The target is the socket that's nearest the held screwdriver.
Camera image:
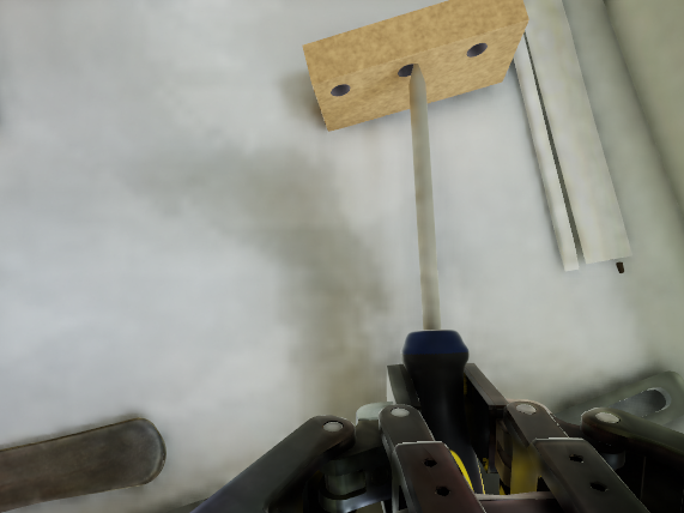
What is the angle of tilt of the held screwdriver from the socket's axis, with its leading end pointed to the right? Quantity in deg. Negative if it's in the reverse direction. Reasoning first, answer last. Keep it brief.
Leading end at [415, 64]
50 mm back along its center line: [424, 192]
If it were straight, that would be at [450, 188]
The difference has a component of 26.4 px to the left
At about 2.82 px/mm, that's 26.4 / 2.82 = 9.4 mm
Its back end leans asin(9.4 / 50) = 11° that way, so its leading end points to the right
Answer: +11
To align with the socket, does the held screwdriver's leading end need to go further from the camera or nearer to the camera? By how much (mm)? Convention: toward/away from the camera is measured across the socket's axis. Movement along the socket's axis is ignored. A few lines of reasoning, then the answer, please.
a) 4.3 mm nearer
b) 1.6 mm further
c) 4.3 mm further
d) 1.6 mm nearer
Leading end at [415, 64], socket at [407, 70]
Gap along the axis ≈ 1.6 mm
Pushed straight in, it lands at [414, 61]
Its miss has a component of 6.1 px nearer to the camera
Scale that way ≈ 1.42 px/mm
Offset = 6.1 / 1.42 = 4.3 mm
Answer: c
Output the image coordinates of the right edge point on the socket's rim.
[417, 66]
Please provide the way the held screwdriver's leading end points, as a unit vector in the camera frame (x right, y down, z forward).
[-0.05, -0.99, 0.11]
